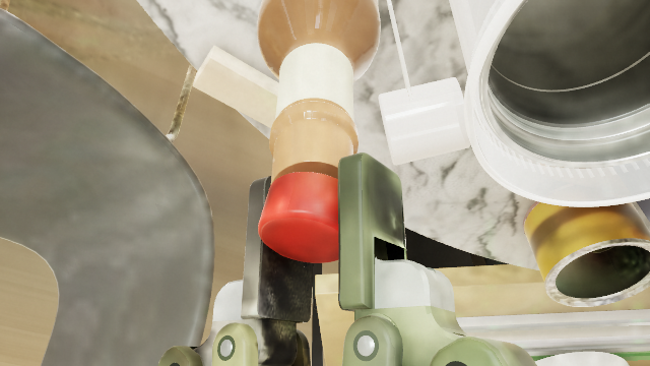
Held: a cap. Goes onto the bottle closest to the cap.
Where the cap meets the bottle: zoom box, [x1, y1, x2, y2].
[230, 90, 400, 260]
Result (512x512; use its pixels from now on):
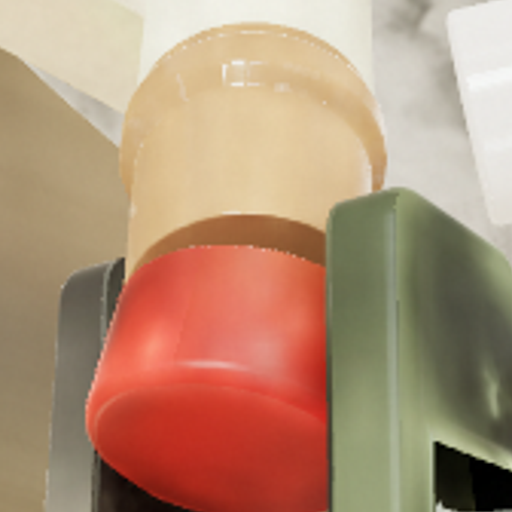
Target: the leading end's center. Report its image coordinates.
(255, 331)
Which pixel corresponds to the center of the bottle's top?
(249, 308)
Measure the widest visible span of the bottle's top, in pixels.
252 px
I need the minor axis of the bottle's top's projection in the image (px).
175 px
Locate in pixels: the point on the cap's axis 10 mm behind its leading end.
(238, 431)
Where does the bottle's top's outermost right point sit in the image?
(377, 309)
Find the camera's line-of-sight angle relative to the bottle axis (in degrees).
46 degrees
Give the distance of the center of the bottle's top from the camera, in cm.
12.6 cm
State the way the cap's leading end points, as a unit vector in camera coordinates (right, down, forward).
[0.13, -0.81, 0.57]
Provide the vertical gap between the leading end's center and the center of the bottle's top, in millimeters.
2.9 mm
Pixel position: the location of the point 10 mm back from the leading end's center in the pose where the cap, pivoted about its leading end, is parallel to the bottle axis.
(254, 420)
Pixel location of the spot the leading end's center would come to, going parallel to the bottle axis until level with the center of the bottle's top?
(255, 307)
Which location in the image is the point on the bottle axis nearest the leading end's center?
(249, 331)
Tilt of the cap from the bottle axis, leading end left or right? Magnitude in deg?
Right, 8 degrees
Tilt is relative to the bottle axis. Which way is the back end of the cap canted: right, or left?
It's canted left.
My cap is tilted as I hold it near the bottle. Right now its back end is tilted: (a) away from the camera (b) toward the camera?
a
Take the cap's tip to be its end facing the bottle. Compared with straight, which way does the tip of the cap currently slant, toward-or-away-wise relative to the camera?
Toward the camera
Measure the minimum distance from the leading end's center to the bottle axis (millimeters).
0.5 mm
